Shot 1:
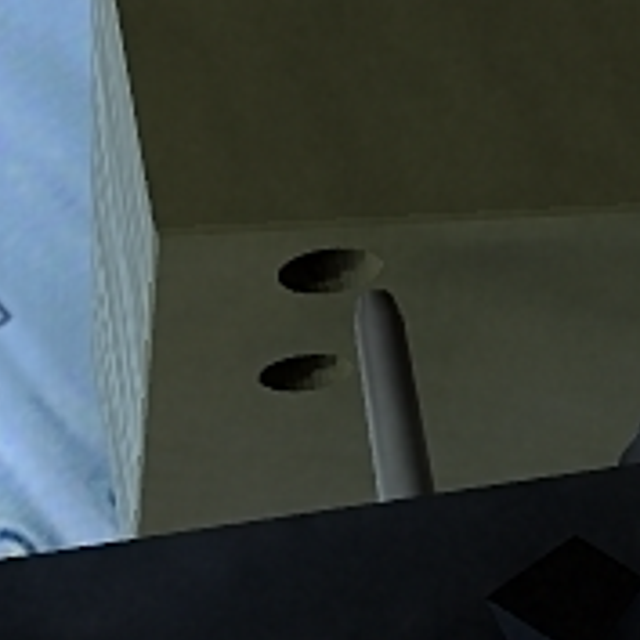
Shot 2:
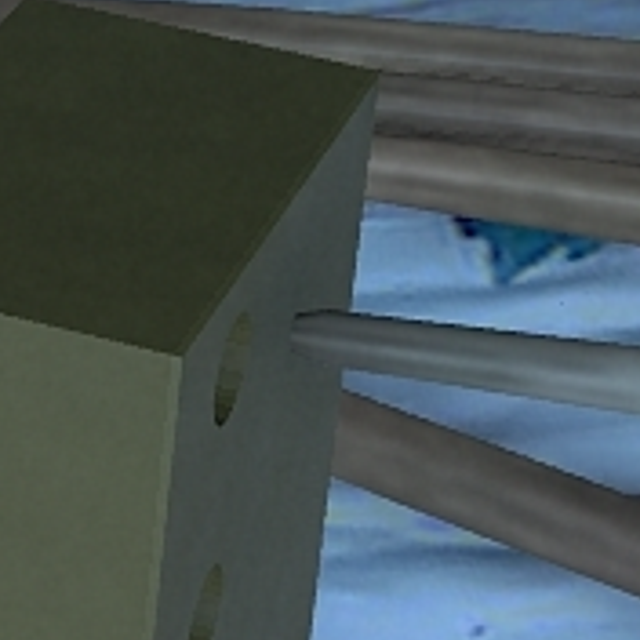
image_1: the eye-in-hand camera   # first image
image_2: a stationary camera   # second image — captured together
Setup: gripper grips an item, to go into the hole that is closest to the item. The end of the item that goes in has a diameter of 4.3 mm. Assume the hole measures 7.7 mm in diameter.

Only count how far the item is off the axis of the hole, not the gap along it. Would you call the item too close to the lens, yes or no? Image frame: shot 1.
Yes

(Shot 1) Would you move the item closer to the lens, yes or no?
No

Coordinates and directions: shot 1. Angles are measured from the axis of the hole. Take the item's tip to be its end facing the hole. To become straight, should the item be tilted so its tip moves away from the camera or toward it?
It should be tilted so its tip moves toward the camera.

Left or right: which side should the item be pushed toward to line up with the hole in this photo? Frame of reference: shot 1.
left

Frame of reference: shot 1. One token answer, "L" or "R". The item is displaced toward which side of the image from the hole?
R

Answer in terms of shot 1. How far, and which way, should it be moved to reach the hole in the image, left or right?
2.9 mm left
